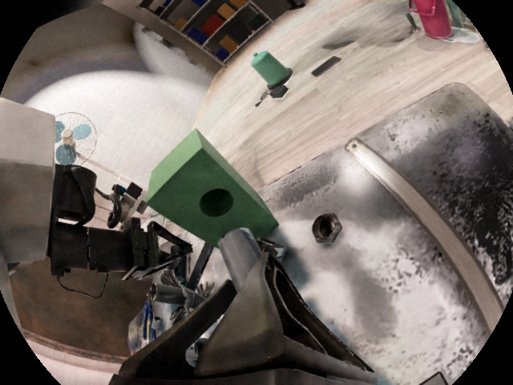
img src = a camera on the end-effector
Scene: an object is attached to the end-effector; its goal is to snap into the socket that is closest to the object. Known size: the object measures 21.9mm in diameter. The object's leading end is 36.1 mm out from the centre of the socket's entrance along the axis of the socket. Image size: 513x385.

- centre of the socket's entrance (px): (216, 203)
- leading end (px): (234, 237)
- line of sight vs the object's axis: 63.3 degrees
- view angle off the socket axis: 38.6 degrees
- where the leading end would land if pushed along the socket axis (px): (220, 202)

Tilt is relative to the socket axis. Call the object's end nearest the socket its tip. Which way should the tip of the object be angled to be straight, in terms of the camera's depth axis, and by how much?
Away from the camera, 13.4°

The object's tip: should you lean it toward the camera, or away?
away

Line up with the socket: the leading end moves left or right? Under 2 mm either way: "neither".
left

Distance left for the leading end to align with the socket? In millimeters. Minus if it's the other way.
3.1
